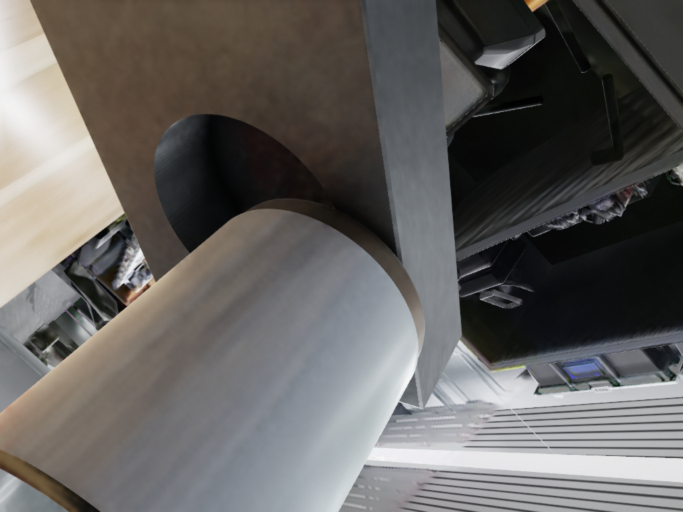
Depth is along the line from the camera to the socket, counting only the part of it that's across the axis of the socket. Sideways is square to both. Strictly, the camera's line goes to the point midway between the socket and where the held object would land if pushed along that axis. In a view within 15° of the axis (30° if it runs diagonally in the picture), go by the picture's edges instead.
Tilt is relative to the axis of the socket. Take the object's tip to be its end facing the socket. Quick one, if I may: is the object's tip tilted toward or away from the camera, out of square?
Away
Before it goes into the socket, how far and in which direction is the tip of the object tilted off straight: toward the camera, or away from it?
2° away from the camera
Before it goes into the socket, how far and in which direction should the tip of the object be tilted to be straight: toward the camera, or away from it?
2° toward the camera
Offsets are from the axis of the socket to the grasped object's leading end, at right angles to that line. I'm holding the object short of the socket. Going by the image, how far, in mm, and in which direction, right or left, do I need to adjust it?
32.2 mm, left
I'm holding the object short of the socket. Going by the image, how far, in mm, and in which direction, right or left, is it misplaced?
32.2 mm, right
